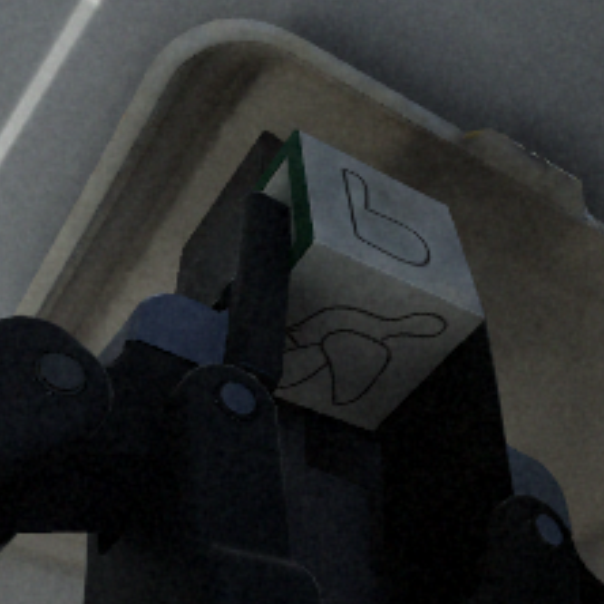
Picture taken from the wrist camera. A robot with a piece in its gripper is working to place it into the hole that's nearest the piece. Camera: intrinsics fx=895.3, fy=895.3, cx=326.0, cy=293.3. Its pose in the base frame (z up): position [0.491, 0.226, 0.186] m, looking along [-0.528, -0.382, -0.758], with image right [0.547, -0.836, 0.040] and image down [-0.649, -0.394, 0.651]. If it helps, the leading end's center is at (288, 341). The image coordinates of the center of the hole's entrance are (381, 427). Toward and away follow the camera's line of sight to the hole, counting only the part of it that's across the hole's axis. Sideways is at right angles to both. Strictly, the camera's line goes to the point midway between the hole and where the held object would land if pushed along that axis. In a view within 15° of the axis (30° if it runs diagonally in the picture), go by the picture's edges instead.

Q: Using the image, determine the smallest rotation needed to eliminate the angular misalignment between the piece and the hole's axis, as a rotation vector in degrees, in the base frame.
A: [0, -1, -1]
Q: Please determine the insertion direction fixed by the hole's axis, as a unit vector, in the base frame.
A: [-1.00, 0.00, 0.00]
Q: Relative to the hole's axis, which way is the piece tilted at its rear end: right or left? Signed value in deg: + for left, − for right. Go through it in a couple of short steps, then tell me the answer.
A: Leading end at (288, 341)
20 mm back along its center line: (352, 261)
If it were straight, that would be at (353, 263)
The difference has a component of 2.5 px left
At about 6.25 px/mm, that's 2.5 / 6.25 = 0.4 mm
Its rear end leans asin(0.4 / 20) = 1° that way, so its leading end points right
So: 1
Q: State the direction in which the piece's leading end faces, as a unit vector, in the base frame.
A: [-1.00, -0.01, 0.02]
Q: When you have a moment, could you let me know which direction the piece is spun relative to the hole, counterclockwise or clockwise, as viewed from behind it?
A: Counterclockwise
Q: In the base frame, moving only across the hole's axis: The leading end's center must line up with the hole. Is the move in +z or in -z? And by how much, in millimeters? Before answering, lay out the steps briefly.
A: Move right ≈ 22.0 mm, along [0.00, -0.85, 0.53]
Move away from the camera ≈ 5.1 mm, along [0.00, -0.53, -0.85]
z: 22.0 × 0.53 + 5.1 × -0.85 = 7.3 mm
So: +z, 7.3 mm
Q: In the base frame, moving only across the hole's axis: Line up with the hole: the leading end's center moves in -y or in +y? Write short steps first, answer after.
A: Move right ≈ 22.0 mm, along [0.00, -0.85, 0.53]
Move away from the camera ≈ 5.1 mm, along [0.00, -0.53, -0.85]
y: 22.0 × -0.85 + 5.1 × -0.53 = -21.4 mm
So: -y
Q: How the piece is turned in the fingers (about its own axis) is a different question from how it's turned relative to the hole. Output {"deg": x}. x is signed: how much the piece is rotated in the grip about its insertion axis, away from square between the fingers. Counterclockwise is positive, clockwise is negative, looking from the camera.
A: {"deg": 4}
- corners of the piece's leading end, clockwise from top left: (206, 253), (355, 316), (374, 434), (203, 372)
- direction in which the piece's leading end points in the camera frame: [-0.54, 0.67, 0.52]
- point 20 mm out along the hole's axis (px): (451, 358)
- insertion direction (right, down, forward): [-0.55, 0.65, 0.53]
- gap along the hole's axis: 3.5 mm
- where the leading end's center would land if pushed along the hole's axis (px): (277, 353)
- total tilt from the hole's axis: 1°
